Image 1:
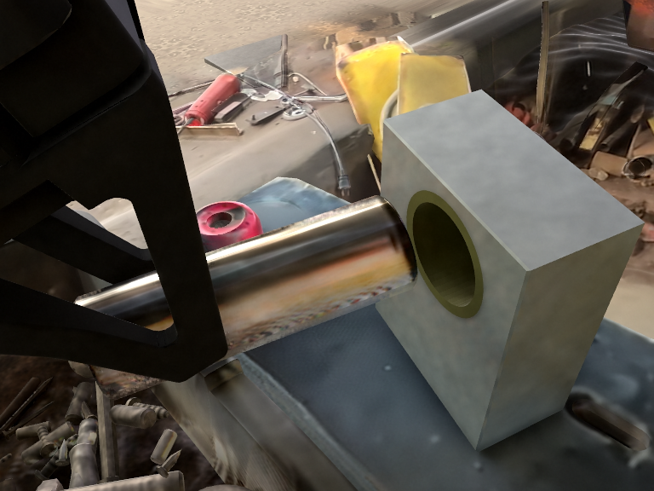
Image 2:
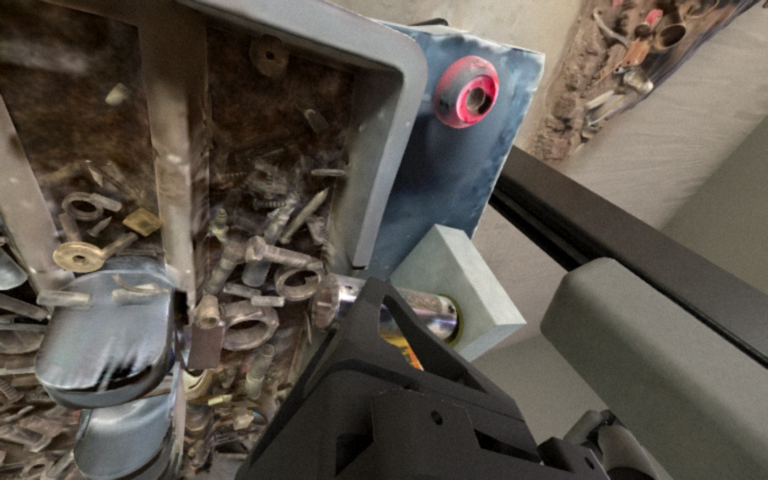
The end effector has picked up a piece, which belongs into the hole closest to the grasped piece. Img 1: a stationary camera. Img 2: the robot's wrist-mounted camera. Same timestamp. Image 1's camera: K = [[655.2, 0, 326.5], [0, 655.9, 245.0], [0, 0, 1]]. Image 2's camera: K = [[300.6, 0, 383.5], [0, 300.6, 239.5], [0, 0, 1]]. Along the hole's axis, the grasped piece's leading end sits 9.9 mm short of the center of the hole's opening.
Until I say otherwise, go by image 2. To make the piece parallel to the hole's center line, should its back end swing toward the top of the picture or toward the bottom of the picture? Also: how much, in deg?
down, 6°
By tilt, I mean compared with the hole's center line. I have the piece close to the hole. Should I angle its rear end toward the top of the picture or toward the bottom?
Bottom
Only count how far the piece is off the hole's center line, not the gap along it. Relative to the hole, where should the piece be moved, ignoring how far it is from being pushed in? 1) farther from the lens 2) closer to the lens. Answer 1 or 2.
1
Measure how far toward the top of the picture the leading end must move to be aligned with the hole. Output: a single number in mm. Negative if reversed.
-2.0
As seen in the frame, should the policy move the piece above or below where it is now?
Below
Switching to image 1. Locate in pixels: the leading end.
(395, 241)
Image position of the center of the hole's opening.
(441, 254)
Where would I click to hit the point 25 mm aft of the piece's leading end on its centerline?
(309, 273)
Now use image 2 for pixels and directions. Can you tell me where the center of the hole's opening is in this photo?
(441, 321)
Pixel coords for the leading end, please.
(440, 318)
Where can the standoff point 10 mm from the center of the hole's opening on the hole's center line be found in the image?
(431, 321)
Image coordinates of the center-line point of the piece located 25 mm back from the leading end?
(411, 314)
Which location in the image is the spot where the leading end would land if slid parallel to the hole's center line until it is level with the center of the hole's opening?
(450, 318)
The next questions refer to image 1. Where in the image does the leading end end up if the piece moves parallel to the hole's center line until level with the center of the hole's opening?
(426, 229)
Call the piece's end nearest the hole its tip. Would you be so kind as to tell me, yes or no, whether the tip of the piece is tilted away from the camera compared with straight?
No
